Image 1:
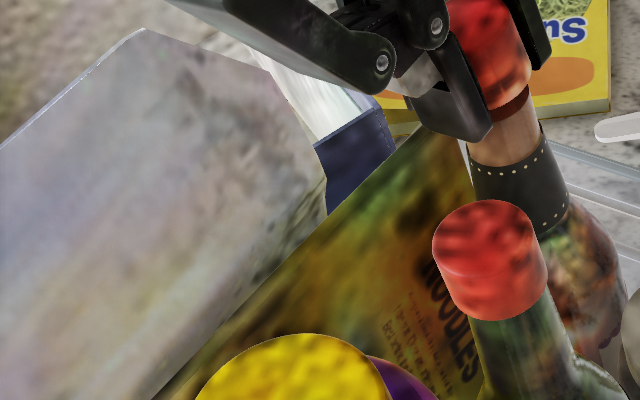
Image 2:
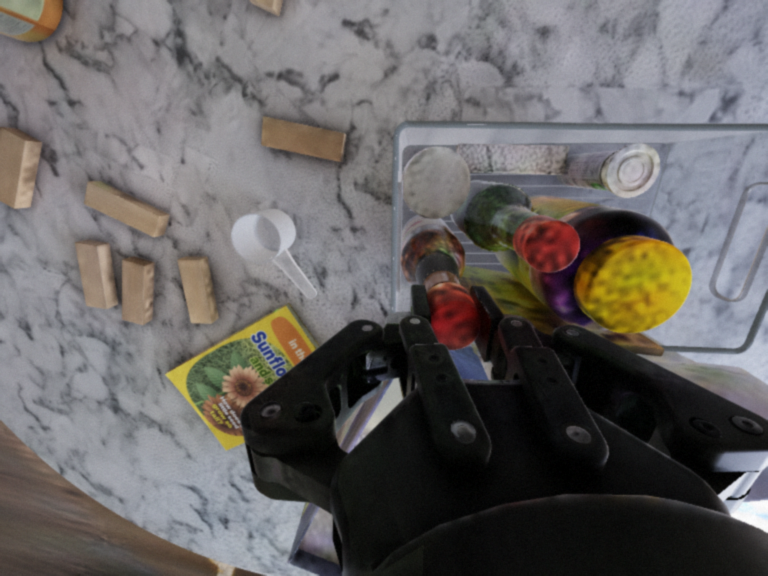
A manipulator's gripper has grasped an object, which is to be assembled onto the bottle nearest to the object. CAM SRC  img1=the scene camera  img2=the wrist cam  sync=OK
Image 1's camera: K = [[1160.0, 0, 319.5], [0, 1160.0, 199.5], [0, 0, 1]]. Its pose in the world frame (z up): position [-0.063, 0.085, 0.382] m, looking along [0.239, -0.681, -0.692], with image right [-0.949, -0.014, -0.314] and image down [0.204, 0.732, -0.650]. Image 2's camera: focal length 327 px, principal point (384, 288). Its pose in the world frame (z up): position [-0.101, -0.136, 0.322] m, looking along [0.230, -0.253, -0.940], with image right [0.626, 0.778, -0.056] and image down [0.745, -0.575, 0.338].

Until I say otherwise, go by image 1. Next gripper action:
Swing the object's back end 4.2 degrees right, pivoting on its leading end. Then guide it straight on.
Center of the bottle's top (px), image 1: (491, 96)
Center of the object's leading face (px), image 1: (486, 79)
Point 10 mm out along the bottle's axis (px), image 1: (483, 70)
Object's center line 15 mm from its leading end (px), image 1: (470, 39)
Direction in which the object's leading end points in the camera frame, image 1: [0.38, 0.64, 0.67]
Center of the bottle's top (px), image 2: (445, 300)
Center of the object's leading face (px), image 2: (446, 305)
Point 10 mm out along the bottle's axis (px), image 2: (447, 308)
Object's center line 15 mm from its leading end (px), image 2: (451, 319)
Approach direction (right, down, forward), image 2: [0.06, -0.34, 0.94]
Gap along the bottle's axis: 0.64 cm
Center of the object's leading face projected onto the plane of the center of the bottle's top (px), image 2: (444, 300)
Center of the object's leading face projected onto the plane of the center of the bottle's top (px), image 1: (491, 95)
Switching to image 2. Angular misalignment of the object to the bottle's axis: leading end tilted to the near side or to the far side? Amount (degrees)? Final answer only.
4.2 degrees to the near side
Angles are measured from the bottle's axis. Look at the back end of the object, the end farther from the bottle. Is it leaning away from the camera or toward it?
Away
